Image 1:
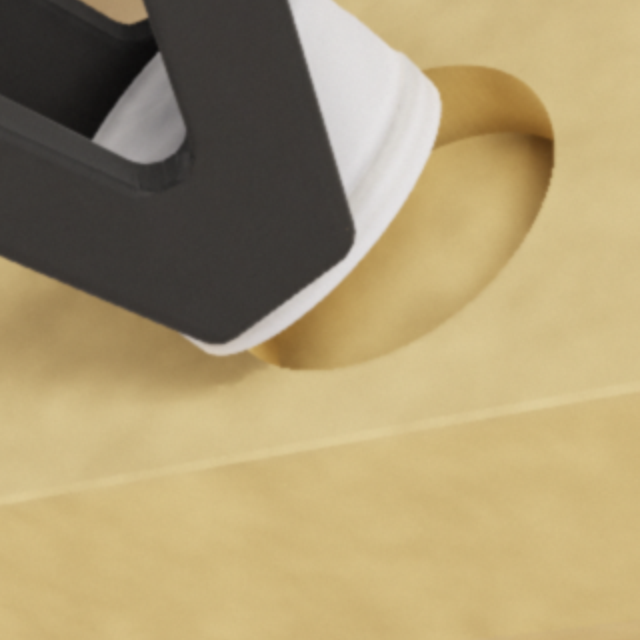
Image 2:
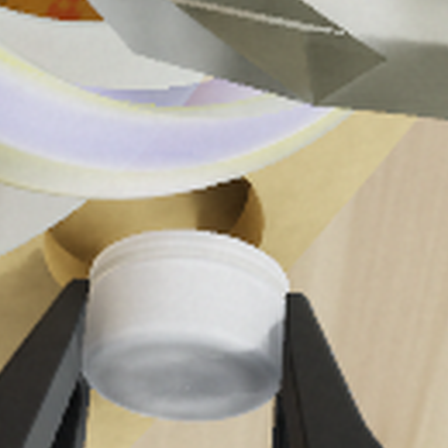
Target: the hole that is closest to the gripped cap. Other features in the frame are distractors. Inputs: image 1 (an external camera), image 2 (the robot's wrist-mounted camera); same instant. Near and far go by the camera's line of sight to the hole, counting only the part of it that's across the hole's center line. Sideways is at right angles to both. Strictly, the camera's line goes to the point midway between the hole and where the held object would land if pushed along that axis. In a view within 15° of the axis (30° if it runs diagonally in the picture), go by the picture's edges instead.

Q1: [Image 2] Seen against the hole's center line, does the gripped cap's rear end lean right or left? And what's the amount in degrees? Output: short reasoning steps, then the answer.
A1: Leading end at (188, 288)
10 mm back along its center line: (183, 346)
If it were straight, that would be at (200, 338)
The difference has a component of 18.4 px left
At about 7.0 px/mm, that's 18.4 / 7.0 = 2.6 mm
Its rear end leans asin(2.6 / 10) = 15° that way, so its leading end points right
Answer: 15° left
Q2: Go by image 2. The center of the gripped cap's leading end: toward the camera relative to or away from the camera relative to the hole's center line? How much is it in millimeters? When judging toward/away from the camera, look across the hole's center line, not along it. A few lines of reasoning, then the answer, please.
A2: Image 2: leading end at (188, 288), hole at (155, 239)
Image 1: leading end at (313, 213), hole at (382, 211)
Let g be the gap along the axis, d the offset away from image 2's camera, and s the offset to the right in image 2
s ≈ 3.3 mm
In image 2 it looks 8.2 mm out along the axis: 0.7 g + 0.71 d - 0.01 s = 8.2
In image 1 it looks -4.5 mm across the axis (right is positive): -1.0 d + 0.02 s = -4.5
Solving: g = 7.1 mm, d = 4.6 mm
Answer: 4.6 mm away
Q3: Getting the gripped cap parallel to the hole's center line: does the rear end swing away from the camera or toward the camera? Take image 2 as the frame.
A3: toward
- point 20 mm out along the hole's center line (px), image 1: (259, 63)
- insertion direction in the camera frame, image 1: [0.53, 0.62, 0.58]
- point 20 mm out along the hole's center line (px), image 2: (176, 339)
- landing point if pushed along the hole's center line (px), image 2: (180, 255)
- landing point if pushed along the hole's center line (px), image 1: (356, 263)
